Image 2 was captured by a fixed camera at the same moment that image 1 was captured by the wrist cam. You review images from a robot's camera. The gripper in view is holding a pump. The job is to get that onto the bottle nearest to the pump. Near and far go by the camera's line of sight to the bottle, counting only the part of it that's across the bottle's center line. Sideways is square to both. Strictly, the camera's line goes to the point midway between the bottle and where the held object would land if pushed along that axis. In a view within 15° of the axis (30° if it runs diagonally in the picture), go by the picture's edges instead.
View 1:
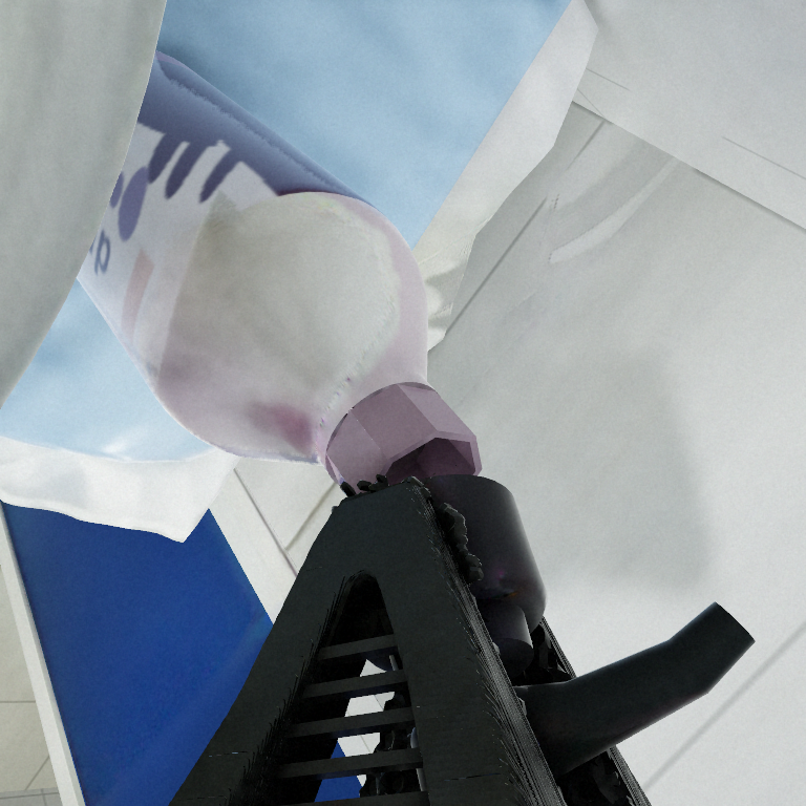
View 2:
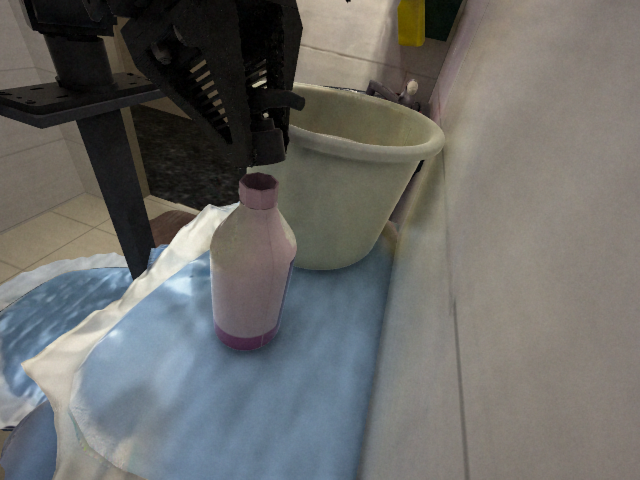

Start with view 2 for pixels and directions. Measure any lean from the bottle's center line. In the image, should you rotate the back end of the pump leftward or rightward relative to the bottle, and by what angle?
Rightward, 12°
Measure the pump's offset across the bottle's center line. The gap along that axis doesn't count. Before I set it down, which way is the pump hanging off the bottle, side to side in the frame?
Right
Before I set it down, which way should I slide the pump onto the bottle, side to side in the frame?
Left
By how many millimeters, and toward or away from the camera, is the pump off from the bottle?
7.0 mm away from the camera.
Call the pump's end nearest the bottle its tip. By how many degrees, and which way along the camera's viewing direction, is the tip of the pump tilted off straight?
14° toward the camera
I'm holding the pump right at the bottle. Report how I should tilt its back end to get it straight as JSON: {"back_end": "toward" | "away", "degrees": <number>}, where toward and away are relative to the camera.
{"back_end": "toward", "degrees": 14}
